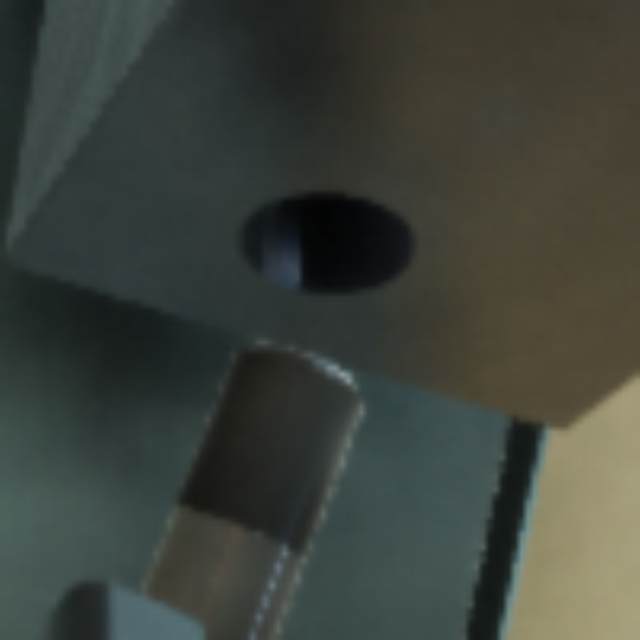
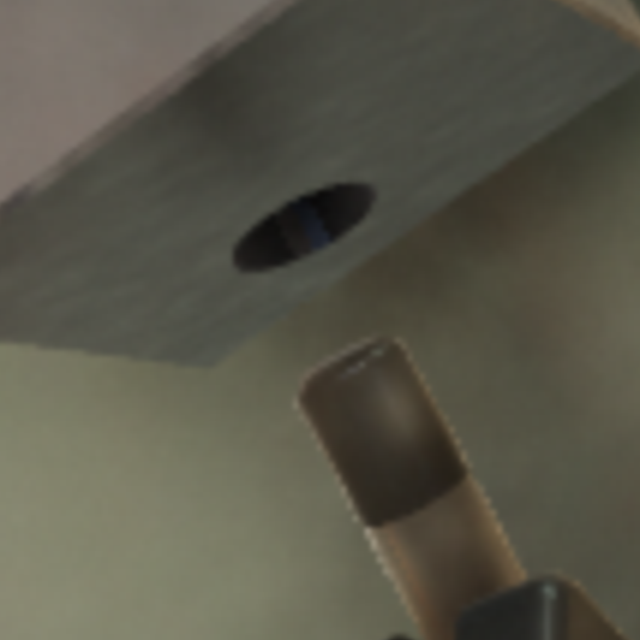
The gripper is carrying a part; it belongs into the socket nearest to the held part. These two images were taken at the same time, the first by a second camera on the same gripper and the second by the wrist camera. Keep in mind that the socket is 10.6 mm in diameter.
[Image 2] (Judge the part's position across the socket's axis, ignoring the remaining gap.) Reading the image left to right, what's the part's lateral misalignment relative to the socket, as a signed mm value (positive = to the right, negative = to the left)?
-1.8 mm
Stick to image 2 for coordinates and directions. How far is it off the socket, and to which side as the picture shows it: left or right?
1.8 mm to the left
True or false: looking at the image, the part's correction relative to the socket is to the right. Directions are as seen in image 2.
True
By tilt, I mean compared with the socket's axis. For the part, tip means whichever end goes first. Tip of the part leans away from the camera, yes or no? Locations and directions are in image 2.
No
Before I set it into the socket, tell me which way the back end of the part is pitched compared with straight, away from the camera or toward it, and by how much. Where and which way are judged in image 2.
Away from the camera by 25°
